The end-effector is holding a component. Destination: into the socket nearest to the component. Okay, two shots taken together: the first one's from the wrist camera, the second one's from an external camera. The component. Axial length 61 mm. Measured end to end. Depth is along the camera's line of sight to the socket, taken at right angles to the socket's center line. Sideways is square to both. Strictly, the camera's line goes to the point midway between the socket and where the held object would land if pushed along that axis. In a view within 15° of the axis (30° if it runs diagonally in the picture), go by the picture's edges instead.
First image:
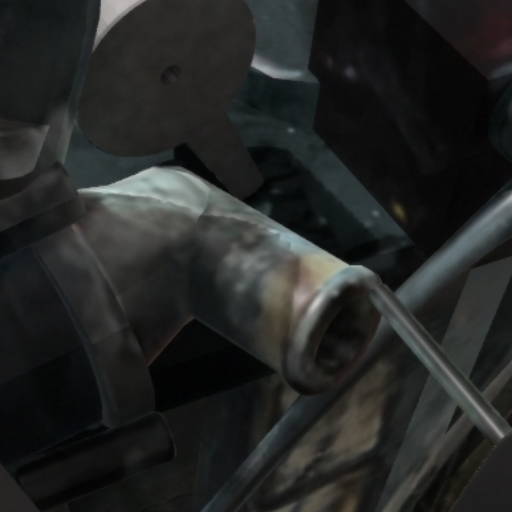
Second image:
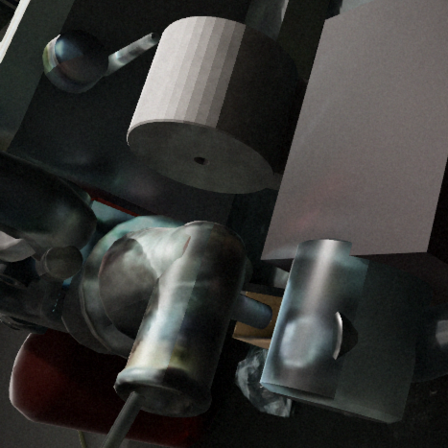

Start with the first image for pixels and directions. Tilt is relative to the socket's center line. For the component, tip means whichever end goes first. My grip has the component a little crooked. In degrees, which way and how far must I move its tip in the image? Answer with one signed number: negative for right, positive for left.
2°
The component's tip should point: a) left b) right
a
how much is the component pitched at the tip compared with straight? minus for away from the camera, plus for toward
-14°
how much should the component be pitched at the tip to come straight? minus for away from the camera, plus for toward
+14°
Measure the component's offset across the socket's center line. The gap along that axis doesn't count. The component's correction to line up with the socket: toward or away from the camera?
Toward
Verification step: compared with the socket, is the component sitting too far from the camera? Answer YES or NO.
YES
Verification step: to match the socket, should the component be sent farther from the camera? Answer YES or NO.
NO
